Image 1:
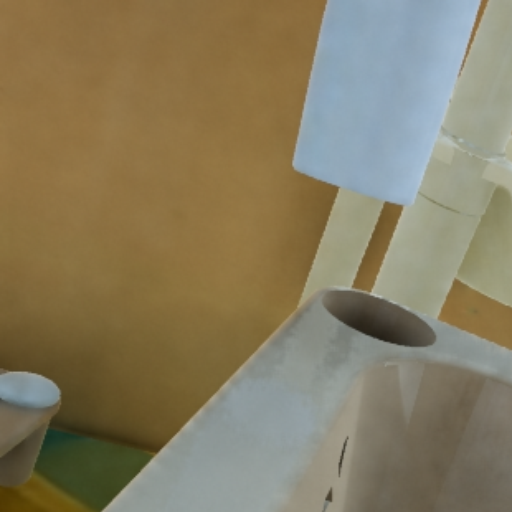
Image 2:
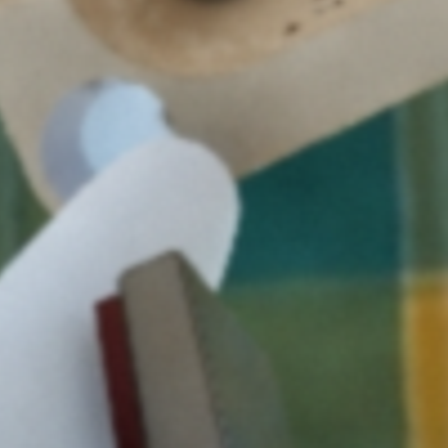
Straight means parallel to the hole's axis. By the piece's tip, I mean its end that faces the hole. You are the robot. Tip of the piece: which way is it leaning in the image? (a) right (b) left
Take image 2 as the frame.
a

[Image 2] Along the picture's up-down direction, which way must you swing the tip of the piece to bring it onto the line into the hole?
Downward

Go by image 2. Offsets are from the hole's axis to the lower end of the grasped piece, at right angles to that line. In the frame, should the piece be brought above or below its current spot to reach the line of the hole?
Above

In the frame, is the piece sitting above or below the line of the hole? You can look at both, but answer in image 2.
Below

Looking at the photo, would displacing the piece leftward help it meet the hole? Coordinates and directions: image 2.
Yes

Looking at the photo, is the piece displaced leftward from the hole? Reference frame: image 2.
No
